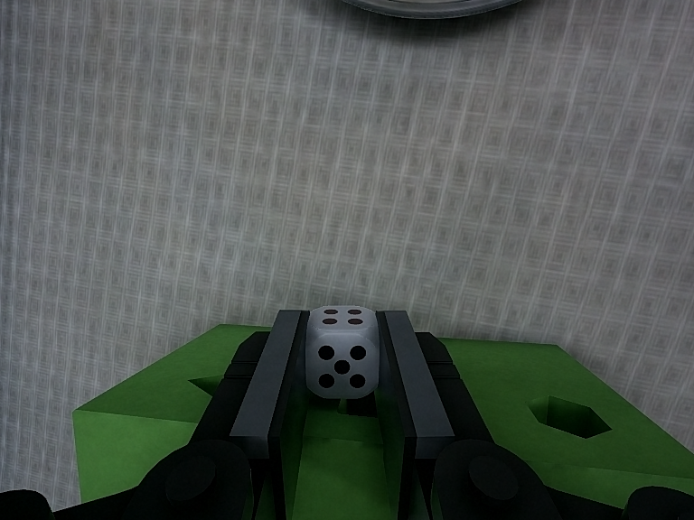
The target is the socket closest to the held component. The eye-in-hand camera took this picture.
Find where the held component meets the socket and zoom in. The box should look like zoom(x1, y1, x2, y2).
zoom(200, 250, 440, 490)
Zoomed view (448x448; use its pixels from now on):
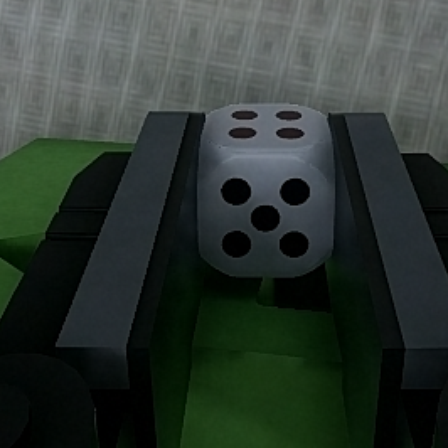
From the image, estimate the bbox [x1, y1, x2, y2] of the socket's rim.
[254, 239, 399, 319]
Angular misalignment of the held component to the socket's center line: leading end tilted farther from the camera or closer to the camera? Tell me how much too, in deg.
5° farther
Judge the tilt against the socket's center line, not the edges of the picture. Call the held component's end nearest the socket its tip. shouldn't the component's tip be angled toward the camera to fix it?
yes
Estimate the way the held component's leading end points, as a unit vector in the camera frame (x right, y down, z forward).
[-0.01, 0.98, 0.22]
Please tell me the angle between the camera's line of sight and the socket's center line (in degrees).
60
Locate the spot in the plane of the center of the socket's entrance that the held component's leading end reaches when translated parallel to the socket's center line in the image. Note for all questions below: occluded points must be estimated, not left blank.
(265,274)
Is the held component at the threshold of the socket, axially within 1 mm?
no
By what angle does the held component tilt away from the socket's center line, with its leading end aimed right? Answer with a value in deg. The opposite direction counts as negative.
0
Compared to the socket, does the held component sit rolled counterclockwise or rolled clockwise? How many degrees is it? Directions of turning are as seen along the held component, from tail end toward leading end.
9° counterclockwise
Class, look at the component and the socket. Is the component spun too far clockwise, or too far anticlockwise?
anticlockwise
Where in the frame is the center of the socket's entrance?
(330,274)
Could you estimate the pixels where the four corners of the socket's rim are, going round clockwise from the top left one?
(275,239), (394,249), (399,319), (254,305)
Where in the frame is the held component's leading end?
(265,242)
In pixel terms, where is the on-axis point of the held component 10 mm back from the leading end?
(266,172)
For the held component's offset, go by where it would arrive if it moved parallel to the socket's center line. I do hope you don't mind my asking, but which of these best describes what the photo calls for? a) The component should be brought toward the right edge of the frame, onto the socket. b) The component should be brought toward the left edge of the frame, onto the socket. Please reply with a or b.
a
